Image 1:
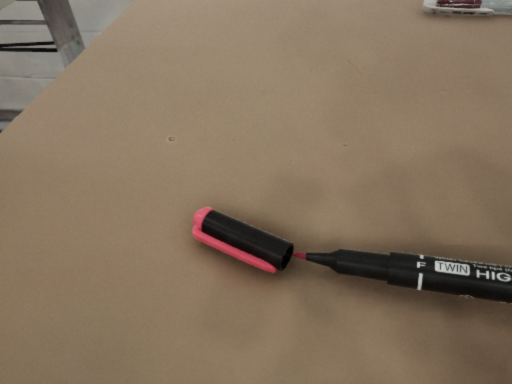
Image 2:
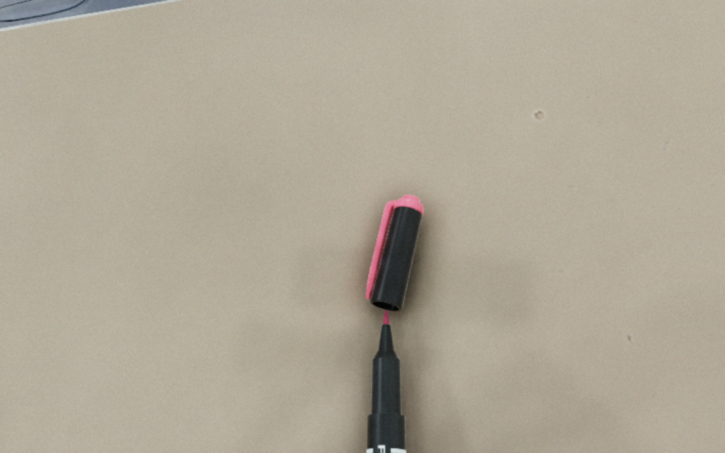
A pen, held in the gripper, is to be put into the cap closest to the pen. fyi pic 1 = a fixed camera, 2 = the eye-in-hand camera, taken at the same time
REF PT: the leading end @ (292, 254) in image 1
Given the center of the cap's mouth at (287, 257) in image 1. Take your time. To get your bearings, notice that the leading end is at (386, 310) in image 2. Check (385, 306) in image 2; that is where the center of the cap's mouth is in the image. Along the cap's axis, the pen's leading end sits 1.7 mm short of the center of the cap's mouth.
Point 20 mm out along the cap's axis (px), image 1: (341, 282)
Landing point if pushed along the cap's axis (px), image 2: (387, 305)
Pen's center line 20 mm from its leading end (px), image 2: (386, 375)
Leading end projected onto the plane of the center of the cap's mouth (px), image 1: (287, 252)
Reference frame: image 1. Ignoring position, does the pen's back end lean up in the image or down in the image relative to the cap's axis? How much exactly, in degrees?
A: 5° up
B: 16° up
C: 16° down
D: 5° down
B
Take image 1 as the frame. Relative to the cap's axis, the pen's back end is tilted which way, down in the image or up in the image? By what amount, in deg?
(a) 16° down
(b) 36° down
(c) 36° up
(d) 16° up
d
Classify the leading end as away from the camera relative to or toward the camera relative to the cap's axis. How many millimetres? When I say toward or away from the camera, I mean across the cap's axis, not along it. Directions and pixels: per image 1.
Toward, 1.4 mm
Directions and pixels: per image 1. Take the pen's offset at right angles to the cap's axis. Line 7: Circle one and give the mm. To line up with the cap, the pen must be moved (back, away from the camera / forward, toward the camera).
Back, away from the camera, 1.4 mm
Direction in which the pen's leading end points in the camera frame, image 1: [-0.93, -0.08, 0.36]
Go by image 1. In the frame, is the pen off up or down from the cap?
up
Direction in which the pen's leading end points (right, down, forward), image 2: [0.03, -0.85, 0.52]
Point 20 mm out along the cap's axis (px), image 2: (370, 369)
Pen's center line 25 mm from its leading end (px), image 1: (368, 265)
